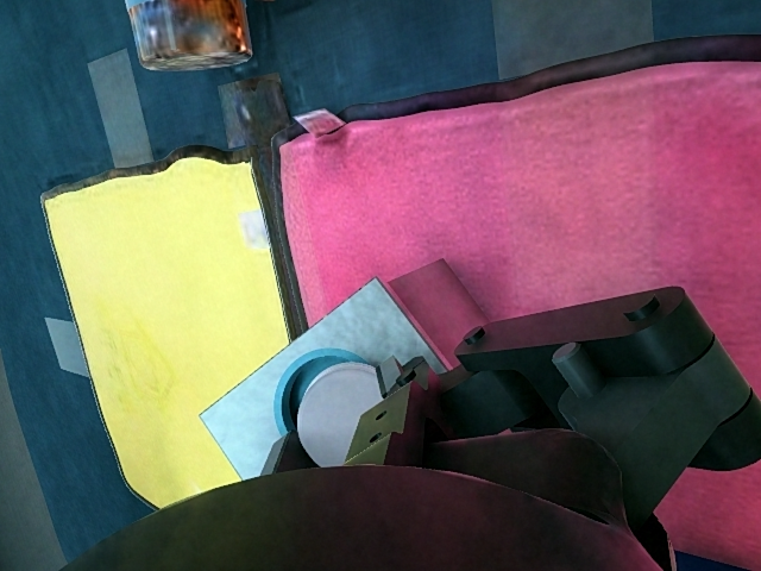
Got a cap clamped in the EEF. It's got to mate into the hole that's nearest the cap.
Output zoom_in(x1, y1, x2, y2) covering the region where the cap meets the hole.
zoom_in(230, 320, 470, 560)
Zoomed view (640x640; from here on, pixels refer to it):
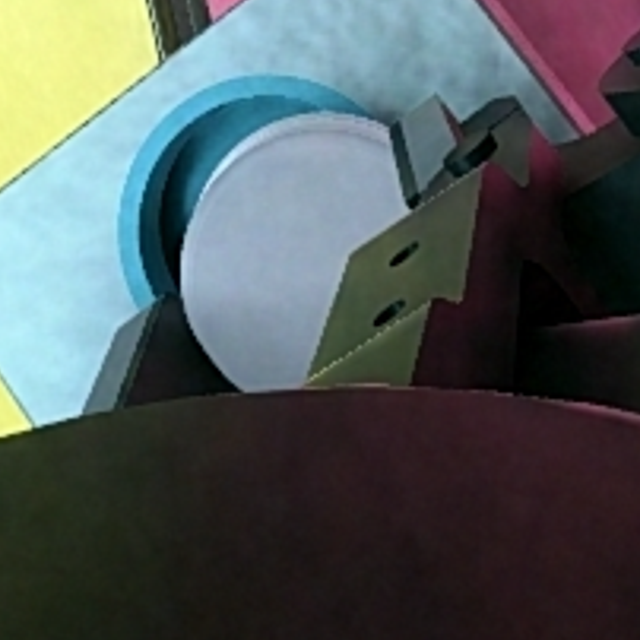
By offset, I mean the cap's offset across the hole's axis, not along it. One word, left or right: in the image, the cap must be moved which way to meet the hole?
left
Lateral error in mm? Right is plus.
9 mm
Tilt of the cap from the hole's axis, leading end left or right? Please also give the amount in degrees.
left, 10°
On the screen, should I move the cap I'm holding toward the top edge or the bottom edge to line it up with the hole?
top
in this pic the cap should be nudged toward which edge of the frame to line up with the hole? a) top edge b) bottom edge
a
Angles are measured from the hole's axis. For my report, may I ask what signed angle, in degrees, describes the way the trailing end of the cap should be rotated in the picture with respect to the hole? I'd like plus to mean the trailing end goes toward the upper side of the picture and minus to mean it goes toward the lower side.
+5°
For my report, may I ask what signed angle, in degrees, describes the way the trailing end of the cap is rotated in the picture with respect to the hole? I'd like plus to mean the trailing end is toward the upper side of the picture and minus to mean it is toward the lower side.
-5°
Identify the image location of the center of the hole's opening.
[267, 230]
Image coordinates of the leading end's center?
[325, 245]
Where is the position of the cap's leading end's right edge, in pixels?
[458, 242]
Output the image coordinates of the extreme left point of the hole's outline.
[137, 228]
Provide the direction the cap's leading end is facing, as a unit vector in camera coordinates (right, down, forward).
[-0.03, 0.00, 1.00]
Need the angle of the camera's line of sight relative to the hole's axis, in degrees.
15°
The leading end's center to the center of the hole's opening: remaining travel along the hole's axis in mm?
6 mm
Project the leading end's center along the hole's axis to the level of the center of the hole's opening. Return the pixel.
[334, 239]
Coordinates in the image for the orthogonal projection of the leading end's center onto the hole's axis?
[256, 236]
